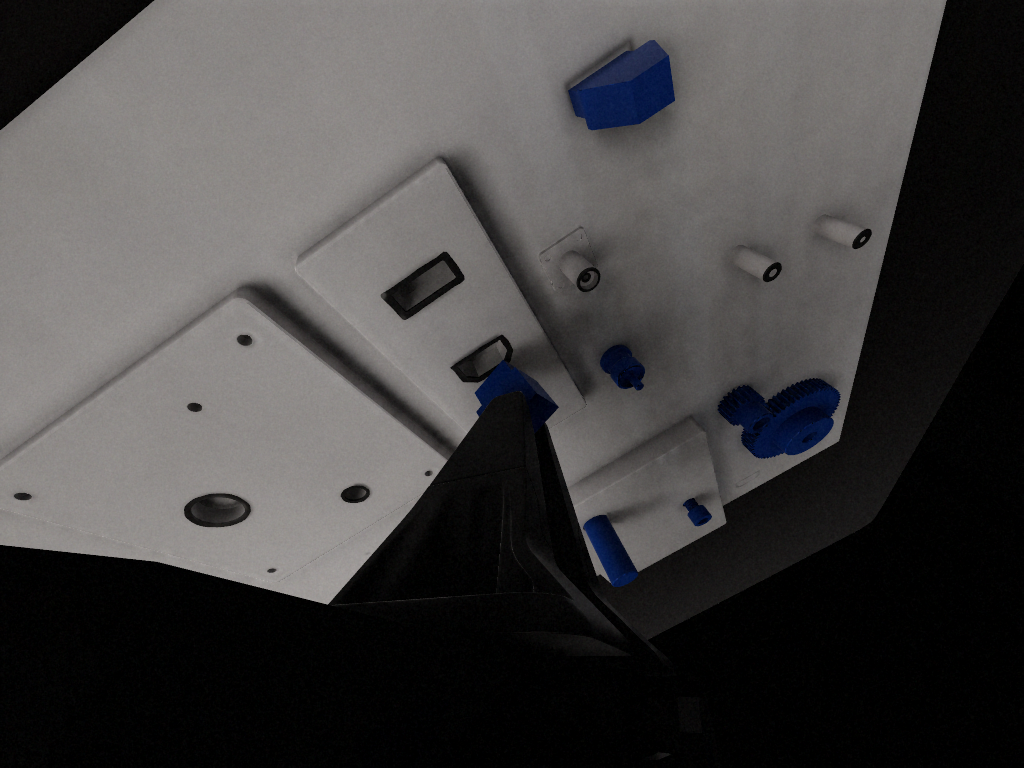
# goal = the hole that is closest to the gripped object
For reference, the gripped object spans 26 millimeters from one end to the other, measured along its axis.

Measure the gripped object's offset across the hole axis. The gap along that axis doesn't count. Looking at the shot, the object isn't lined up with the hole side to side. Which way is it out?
Right

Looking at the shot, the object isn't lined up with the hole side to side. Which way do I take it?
Left

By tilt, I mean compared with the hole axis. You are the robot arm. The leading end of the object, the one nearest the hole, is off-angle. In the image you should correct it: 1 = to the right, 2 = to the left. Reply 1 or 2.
1

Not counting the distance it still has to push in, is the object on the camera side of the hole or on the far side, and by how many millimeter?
On the far side, 5 mm.

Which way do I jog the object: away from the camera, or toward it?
toward
